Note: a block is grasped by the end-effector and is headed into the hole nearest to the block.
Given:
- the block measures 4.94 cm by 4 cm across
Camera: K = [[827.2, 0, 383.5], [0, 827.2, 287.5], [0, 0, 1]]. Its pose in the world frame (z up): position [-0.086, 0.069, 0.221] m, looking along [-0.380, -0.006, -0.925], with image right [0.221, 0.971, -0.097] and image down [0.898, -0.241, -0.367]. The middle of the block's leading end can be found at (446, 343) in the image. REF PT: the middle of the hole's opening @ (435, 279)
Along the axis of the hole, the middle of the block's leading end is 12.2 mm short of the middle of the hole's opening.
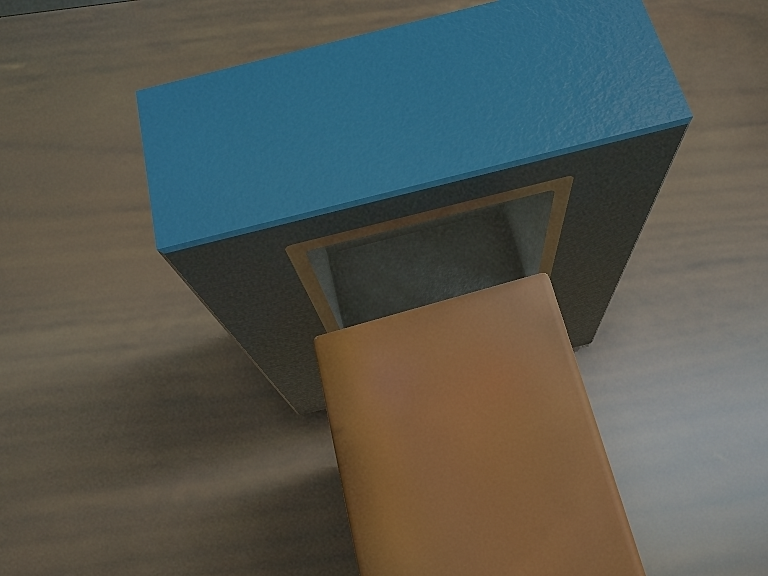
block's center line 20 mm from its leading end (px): (473, 446)
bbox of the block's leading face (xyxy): [310, 268, 551, 398]
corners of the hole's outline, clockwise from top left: (304, 251), (555, 189), (533, 300), (347, 346)
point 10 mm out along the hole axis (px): (448, 327)
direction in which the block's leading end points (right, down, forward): [-0.22, -0.90, 0.38]
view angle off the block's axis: 73°
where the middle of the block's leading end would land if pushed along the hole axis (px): (430, 286)

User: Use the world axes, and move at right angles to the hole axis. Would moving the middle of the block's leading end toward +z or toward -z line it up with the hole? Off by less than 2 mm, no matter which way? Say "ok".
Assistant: +z

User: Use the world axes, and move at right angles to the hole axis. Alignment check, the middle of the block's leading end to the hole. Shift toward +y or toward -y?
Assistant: +y

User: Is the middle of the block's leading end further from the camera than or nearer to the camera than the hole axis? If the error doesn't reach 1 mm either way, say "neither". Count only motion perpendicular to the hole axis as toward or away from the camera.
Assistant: further

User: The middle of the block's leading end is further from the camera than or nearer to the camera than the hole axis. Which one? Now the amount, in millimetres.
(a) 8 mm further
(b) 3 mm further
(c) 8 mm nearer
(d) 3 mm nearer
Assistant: b

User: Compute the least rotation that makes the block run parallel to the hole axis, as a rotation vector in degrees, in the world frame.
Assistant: [0, 0, 0]

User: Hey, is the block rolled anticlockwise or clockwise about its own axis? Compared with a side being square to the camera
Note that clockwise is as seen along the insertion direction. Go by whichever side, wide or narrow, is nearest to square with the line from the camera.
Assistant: anticlockwise

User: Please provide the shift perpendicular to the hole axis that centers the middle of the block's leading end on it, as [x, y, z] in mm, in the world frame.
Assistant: [0.0, 1.1, 2.7]

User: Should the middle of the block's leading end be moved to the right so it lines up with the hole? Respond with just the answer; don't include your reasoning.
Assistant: yes

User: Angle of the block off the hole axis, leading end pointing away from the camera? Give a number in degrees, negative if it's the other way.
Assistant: 0

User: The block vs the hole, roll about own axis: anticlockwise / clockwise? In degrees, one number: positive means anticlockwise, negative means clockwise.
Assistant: 6
